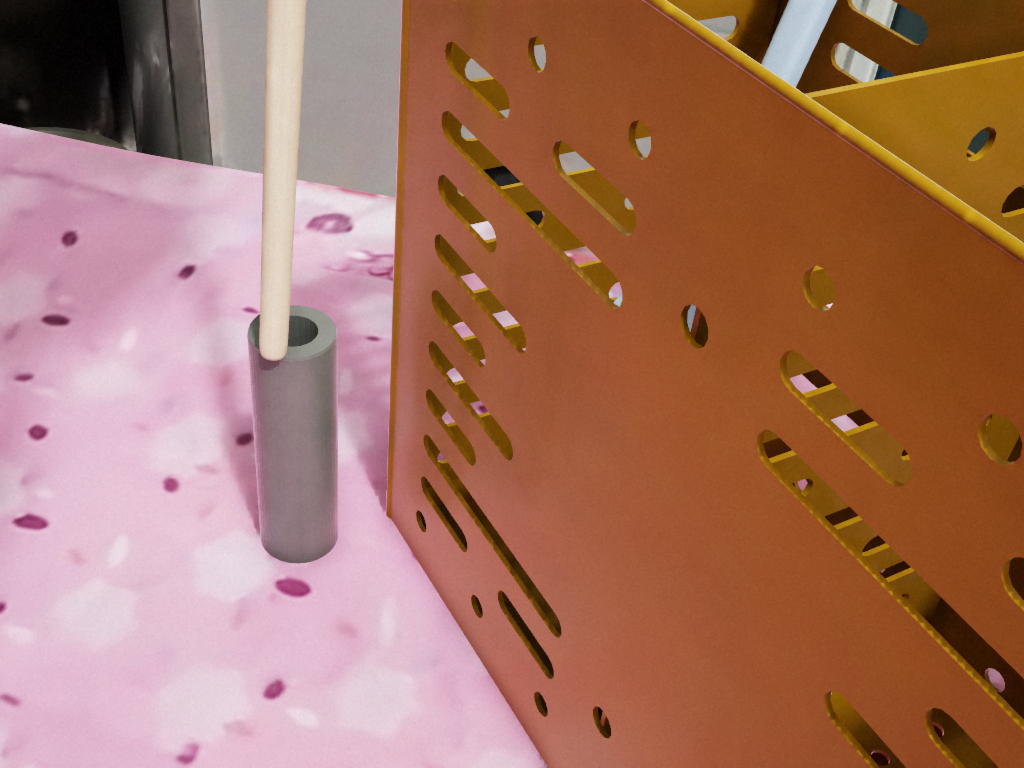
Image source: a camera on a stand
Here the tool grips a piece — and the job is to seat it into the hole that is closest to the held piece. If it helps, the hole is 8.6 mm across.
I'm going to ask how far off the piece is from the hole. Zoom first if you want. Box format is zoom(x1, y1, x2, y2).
zoom(140, 180, 410, 450)
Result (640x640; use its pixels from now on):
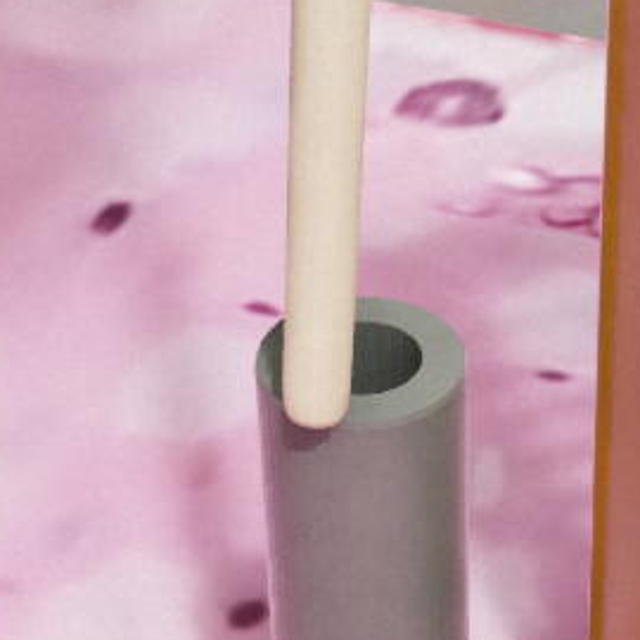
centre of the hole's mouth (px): [361, 357]
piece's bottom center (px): [315, 417]
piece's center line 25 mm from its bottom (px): [327, 91]
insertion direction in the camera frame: [-0.09, 0.77, 0.64]
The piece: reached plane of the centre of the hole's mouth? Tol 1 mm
yes
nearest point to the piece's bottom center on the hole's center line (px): [361, 352]
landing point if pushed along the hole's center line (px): [315, 422]
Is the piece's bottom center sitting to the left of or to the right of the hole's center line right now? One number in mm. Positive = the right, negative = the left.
-3.3
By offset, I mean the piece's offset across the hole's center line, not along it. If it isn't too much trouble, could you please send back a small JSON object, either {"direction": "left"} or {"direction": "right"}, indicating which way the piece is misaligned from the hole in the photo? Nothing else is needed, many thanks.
{"direction": "left"}
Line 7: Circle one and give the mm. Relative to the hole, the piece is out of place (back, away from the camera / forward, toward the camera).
Forward, toward the camera, 7.2 mm
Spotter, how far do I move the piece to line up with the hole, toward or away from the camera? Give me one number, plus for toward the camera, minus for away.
-7.2 mm
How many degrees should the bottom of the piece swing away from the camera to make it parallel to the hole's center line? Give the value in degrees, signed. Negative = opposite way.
6
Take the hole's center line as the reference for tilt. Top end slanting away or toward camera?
away
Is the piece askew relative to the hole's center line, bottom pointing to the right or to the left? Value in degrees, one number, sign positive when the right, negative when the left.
-4
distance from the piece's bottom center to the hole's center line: 7.9 mm
